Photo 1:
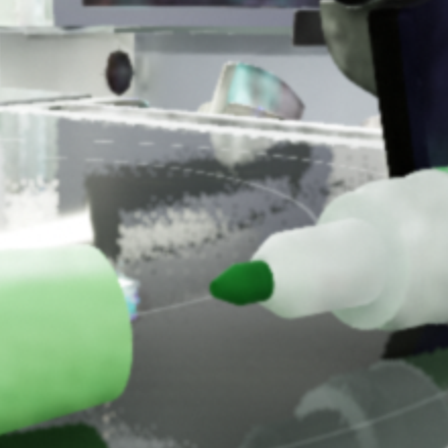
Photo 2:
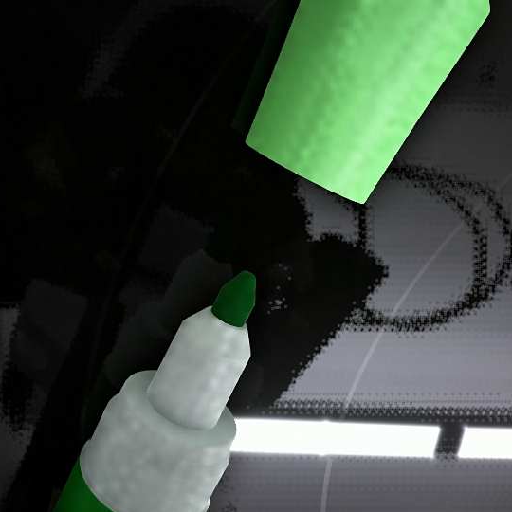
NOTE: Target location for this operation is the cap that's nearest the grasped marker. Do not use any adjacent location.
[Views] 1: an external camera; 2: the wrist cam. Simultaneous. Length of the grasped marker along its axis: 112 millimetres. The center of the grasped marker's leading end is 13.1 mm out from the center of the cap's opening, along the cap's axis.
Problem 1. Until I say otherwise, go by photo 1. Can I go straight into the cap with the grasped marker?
Yes. It's lined up and straight, so push it straight in.

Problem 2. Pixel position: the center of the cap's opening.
(94, 323)

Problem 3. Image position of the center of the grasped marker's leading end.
(213, 289)

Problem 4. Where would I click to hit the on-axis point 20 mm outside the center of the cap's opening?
(262, 294)

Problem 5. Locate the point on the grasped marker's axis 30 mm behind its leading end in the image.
(427, 248)

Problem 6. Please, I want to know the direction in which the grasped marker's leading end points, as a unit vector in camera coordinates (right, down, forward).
[-0.89, 0.20, -0.41]

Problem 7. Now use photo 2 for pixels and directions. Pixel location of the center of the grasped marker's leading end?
(249, 273)

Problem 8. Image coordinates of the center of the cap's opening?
(304, 172)

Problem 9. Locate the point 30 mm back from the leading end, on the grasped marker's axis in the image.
(147, 473)

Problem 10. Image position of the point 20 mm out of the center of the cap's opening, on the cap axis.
(228, 319)

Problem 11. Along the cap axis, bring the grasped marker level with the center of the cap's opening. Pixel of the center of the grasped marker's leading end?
(302, 172)

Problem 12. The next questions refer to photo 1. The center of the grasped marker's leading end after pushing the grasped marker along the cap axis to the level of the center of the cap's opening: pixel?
(97, 308)

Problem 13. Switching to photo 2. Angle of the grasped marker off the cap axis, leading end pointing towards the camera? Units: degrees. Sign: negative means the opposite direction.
-1.2

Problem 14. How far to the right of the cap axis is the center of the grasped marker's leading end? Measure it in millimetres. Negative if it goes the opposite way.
-0.2
